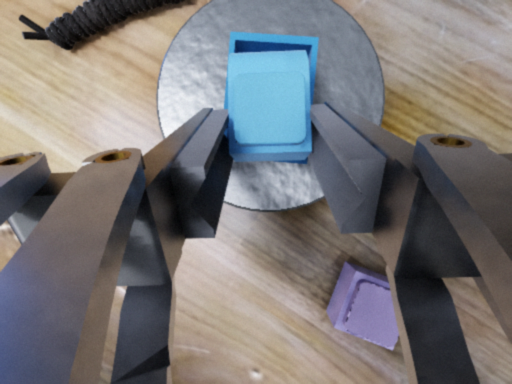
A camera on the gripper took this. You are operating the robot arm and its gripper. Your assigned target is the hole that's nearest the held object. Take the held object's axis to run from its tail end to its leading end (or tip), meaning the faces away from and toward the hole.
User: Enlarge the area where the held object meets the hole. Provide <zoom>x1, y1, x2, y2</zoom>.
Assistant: <zoom>180, 30, 410, 260</zoom>
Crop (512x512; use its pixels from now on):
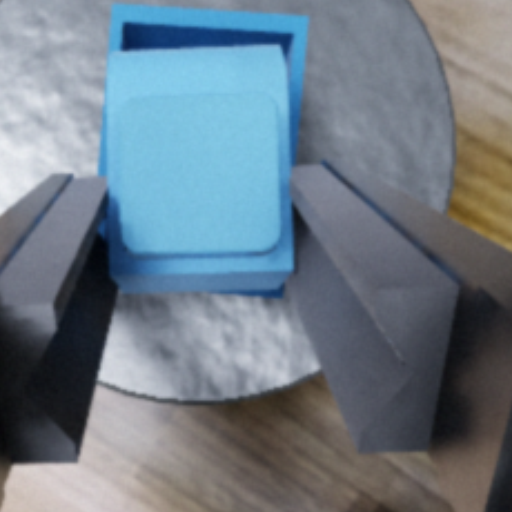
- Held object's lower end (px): [197, 176]
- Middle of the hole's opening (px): [197, 150]
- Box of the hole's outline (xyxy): [101, 21, 294, 280]
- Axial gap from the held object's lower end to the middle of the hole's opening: 7.4 mm
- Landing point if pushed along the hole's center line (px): [196, 186]
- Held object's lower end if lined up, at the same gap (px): [197, 138]
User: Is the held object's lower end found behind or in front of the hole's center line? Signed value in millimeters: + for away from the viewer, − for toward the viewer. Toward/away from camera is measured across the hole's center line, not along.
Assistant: -7.8
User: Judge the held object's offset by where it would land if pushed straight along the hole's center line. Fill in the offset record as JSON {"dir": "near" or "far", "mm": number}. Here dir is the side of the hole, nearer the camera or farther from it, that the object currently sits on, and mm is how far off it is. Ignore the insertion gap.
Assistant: {"dir": "near", "mm": 7.8}
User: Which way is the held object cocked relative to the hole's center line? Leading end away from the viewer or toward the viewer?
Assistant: Toward
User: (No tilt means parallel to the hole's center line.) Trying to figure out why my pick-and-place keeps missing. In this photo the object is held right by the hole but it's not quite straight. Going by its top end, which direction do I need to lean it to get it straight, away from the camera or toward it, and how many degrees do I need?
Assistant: Toward the camera, 3°
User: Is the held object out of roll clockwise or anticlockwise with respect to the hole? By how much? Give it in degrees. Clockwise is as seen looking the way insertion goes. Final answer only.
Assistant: 6 deg anticlockwise
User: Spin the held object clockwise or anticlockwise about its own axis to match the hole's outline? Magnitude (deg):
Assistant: 6 deg clockwise
